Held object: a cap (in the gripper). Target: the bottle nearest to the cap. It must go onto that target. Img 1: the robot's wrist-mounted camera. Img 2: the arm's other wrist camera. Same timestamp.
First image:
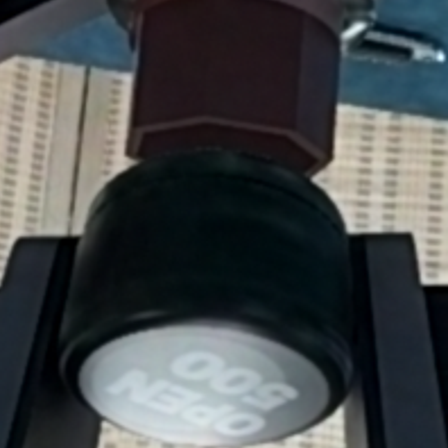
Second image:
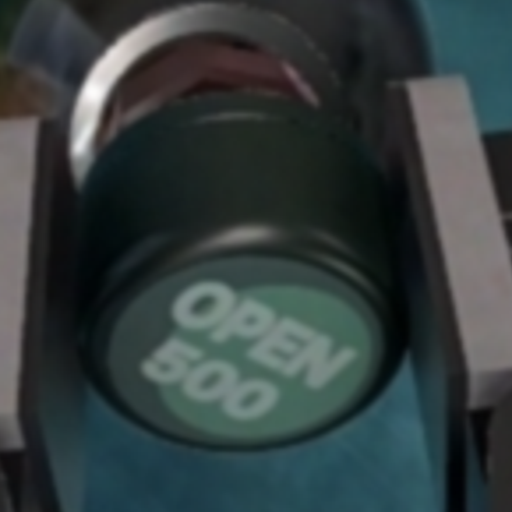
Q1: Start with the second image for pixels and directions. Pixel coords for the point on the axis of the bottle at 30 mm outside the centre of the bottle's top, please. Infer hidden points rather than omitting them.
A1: (247, 267)
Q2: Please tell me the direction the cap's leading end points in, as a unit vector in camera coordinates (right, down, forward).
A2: [-0.02, -0.68, 0.74]
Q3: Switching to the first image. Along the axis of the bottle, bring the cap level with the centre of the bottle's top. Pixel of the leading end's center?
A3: (223, 157)
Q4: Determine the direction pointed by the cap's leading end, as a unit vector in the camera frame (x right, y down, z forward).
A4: [0.05, -0.82, 0.57]
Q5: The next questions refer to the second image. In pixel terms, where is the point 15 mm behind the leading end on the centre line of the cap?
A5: (241, 324)
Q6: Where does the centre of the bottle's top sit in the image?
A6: (222, 184)
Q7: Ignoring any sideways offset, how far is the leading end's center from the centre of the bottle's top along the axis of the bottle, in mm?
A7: 10.2 mm
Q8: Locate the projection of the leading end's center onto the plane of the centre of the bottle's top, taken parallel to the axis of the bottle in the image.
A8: (225, 186)
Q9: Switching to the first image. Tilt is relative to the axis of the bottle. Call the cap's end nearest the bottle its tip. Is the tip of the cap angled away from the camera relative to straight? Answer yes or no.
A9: yes
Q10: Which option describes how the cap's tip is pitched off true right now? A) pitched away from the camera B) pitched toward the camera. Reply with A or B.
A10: A
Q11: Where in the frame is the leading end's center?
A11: (216, 244)
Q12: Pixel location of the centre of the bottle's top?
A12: (226, 158)
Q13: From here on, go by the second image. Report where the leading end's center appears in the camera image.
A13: (233, 211)
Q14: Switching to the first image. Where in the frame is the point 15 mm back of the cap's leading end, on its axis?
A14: (208, 359)
